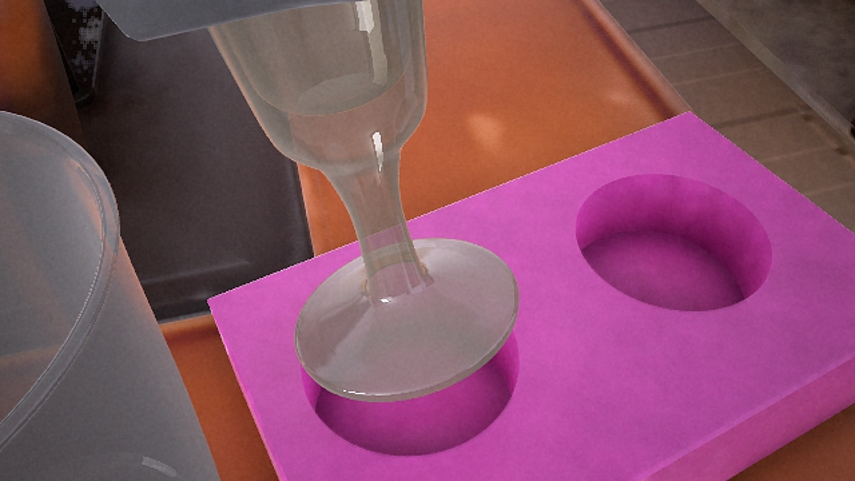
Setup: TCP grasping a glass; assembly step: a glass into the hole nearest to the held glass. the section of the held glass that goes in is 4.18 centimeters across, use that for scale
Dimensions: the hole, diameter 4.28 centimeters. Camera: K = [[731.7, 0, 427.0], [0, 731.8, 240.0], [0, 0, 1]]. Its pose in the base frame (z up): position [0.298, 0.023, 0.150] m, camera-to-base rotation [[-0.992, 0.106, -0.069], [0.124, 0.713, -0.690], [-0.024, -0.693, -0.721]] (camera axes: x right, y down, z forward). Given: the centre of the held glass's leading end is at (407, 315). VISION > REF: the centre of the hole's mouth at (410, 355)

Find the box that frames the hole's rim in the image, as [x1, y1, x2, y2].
[301, 273, 518, 456]
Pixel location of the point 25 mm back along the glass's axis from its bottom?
(371, 203)
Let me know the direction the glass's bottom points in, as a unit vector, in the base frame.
[-0.17, 0.21, -0.96]
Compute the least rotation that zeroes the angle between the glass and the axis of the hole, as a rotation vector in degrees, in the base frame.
[-12, -10, 0]
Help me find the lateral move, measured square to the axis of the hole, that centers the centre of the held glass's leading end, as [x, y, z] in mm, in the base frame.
[-0.1, -0.4, 0.0]
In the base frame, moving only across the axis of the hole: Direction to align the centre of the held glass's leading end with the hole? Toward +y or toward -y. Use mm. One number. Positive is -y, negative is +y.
0
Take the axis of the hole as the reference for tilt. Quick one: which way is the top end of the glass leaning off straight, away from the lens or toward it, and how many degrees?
Away from the lens, 12°
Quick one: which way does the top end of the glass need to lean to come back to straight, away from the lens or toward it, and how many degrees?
Toward the lens, 12°
